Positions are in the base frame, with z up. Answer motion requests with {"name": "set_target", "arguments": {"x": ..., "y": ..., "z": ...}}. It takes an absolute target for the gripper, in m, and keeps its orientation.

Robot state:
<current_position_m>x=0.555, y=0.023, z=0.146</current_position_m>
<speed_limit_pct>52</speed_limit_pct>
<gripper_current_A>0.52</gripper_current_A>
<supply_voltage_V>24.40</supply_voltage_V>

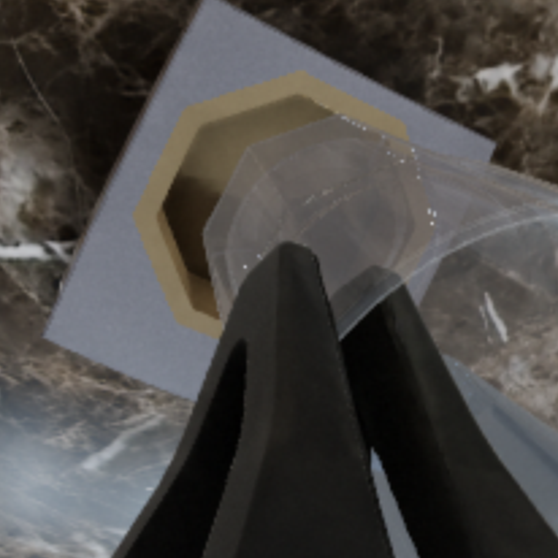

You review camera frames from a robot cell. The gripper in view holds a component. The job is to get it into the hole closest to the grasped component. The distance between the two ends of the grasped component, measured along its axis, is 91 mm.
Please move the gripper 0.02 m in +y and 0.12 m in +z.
{"name": "set_target", "arguments": {"x": 0.555, "y": 0.043, "z": 0.266}}
